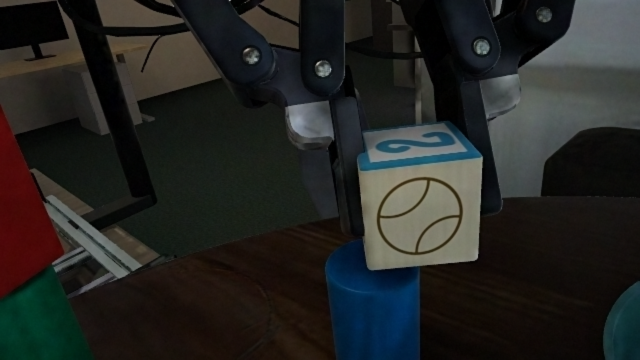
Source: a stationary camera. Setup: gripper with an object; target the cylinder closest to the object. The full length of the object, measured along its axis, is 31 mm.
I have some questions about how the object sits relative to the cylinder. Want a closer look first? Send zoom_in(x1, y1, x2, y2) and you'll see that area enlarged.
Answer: zoom_in(270, 20, 610, 360)
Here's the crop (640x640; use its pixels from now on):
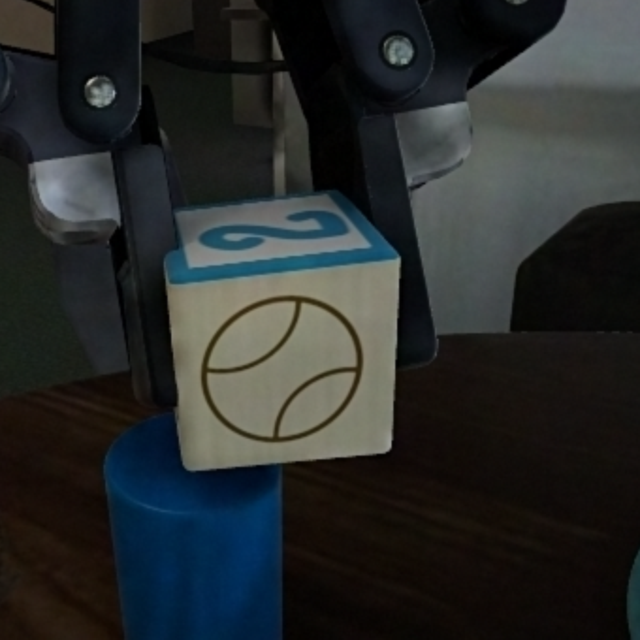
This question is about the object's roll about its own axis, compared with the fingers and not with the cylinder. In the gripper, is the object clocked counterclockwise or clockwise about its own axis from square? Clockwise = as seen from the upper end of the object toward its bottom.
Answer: Clockwise
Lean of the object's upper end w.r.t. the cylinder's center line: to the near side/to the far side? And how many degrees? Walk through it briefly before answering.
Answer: Bottom at [269, 410]
30 mm back along its center line: [265, 235]
If it were straight, that would be at [266, 236]
The difference has a component of 1.3 px to the far side
At about 2.66 px/mm, that's 1.3 / 2.66 = 0.5 mm
Its upper end leans asin(0.5 / 30) = 1° that way, so its bottom points to the near side
=> Far side, 1 degree
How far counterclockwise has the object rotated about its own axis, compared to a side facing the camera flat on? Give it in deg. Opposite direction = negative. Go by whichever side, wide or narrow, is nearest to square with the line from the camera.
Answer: +11
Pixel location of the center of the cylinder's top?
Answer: [190, 456]
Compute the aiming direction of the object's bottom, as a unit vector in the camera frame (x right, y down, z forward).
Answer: [0.11, 0.90, 0.42]
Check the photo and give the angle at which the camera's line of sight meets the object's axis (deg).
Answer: 57 degrees
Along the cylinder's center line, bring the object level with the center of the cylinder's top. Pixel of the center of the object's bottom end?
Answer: [269, 452]
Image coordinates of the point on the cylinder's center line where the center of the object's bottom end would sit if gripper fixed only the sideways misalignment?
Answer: [188, 415]
